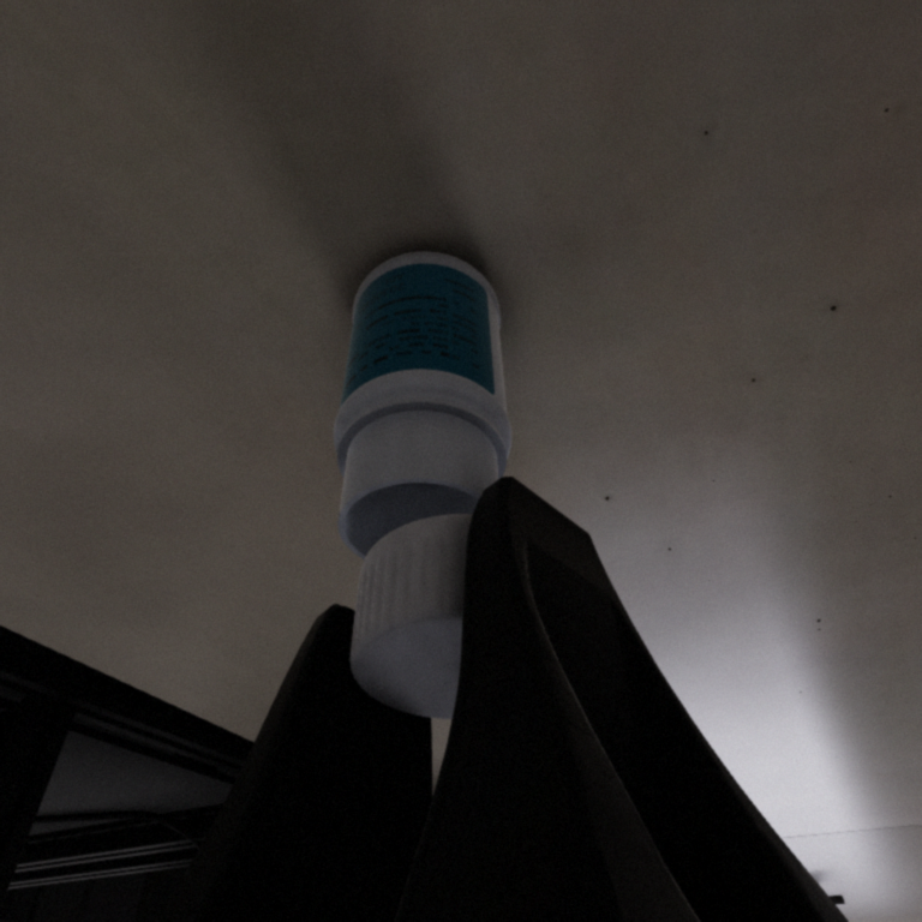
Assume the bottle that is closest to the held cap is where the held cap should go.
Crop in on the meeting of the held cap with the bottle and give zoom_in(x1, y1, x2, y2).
zoom_in(330, 290, 790, 750)
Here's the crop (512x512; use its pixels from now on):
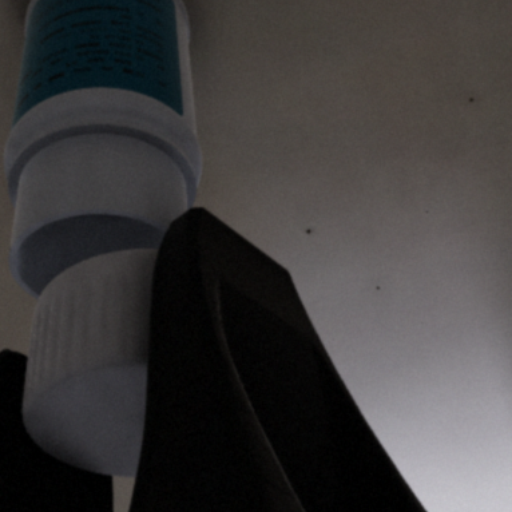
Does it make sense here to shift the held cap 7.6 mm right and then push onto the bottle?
Not yet. That move goes the wrong way. Tilt the held cap's back end 5° farther from the camera, pivoting on its leading end. Shift the held cap 7.6 mm left. Then push it straight on.
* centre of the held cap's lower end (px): (146, 320)
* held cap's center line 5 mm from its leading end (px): (146, 347)
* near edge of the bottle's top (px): (98, 208)
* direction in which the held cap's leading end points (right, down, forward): [-0.01, -0.70, 0.72]
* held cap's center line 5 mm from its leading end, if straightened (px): (147, 349)
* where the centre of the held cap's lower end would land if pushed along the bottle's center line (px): (145, 266)
